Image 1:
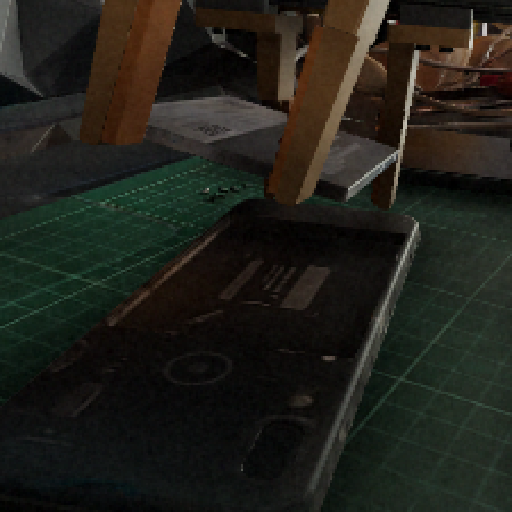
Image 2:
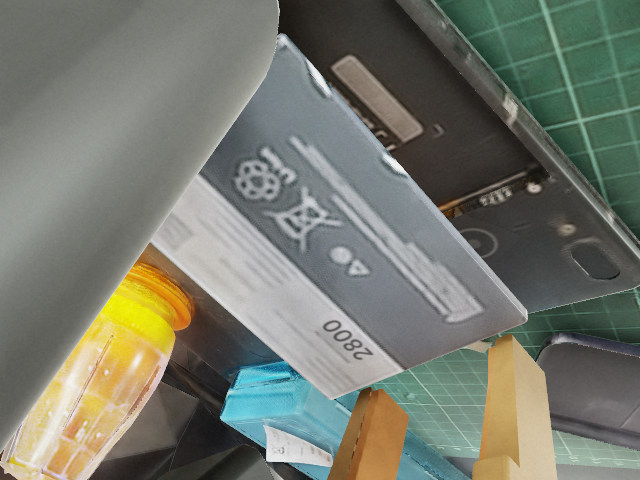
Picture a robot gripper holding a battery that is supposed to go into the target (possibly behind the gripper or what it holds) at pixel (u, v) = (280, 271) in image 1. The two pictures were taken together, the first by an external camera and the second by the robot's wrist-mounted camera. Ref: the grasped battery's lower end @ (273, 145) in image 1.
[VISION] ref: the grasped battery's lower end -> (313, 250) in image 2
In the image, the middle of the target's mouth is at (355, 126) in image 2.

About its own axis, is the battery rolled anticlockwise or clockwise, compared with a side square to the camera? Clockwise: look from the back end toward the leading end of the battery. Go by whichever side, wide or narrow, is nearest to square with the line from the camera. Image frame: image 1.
clockwise

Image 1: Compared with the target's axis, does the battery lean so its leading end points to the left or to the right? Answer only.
left

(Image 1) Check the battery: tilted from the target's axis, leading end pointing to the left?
yes

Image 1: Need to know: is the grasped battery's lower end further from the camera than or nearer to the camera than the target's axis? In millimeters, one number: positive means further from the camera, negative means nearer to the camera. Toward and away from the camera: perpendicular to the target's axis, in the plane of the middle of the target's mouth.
-2

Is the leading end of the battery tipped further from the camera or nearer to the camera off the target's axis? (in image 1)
nearer

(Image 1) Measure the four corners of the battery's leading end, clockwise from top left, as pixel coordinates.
(95, 124), (226, 105), (397, 160), (344, 205)

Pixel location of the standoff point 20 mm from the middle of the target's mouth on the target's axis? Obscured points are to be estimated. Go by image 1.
(282, 207)

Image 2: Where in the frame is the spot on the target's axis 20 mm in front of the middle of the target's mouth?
(334, 181)

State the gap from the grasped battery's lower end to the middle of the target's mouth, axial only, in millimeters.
39 mm

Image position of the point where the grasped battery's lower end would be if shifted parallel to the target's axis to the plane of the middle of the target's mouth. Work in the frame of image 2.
(355, 135)

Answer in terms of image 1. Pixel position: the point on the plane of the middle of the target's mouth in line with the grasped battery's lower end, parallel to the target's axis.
(270, 274)
